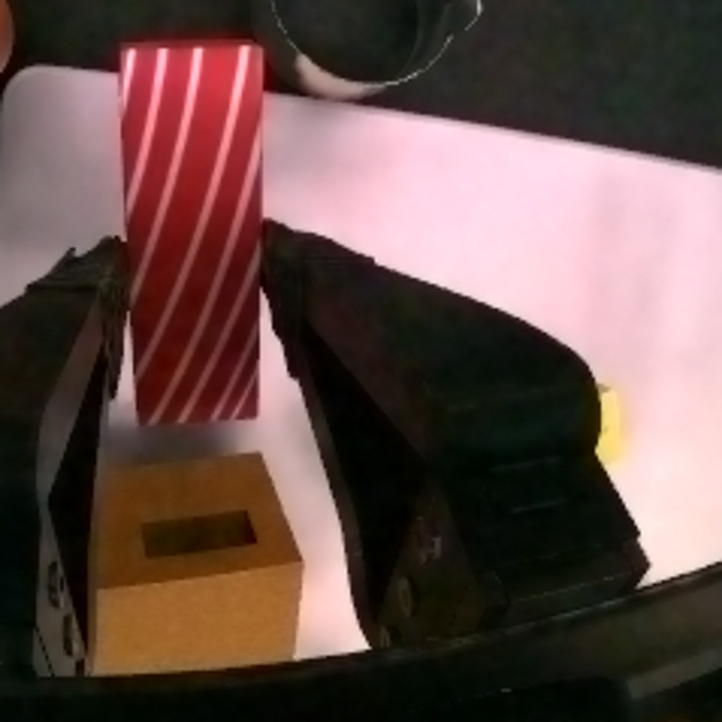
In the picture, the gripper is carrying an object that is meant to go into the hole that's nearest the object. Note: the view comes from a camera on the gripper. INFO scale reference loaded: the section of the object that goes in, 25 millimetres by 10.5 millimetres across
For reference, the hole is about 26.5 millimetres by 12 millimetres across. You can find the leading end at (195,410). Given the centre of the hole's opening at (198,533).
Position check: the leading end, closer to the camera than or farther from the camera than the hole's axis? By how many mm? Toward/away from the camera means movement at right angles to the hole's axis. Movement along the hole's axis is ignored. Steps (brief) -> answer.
Leading end at (195,410), hole at (198,533)
Gap along the axis ≈ 37.3 mm
Pushed straight in, it lands at (198,532)
Its miss has a component of 1.2 px farther from the camera
Scale that way ≈ 2.95 px/mm
Offset = 1.2 / 2.95 = 0.4 mm
Answer: farther, 0.4 mm

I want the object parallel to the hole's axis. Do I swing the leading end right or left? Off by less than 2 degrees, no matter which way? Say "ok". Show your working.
Leading end at (195,410)
50 mm back along its center line: (191,183)
If it were straight, that would be at (191,187)
The difference has a component of 0.4 px right
At about 5.49 px/mm, that's 0.4 / 5.49 = 0.1 mm
Its rear end leans asin(0.1 / 50) = 0° that way
Answer: ok

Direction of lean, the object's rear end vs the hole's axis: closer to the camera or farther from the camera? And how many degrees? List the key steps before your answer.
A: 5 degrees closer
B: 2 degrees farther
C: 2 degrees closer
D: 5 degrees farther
Leading end at (195,410)
50 mm back along its center line: (191,183)
If it were straight, that would be at (191,187)
The difference has a component of 3.8 px farther from the camera
At about 1.9 px/mm, that's 3.8 / 1.9 = 2.0 mm
Its rear end leans asin(2.0 / 50) = 2° that way, so its leading end points closer to the camera
Answer: B

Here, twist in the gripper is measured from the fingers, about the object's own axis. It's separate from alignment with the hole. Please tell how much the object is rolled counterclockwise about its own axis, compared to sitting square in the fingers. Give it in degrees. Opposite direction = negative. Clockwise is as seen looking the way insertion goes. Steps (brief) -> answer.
Across its leading end, its midline runs from (136,415) to (253,405)
Square in the fingers, that would run from (136,413) to (254,407)
So it's rolled about 3° counterclockwise
Answer: 3

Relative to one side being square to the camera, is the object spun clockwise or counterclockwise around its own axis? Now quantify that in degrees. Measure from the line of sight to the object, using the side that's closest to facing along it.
counterclockwise, 6 degrees
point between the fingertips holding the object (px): (190,237)
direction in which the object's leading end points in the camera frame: [0.00, 0.94, 0.35]
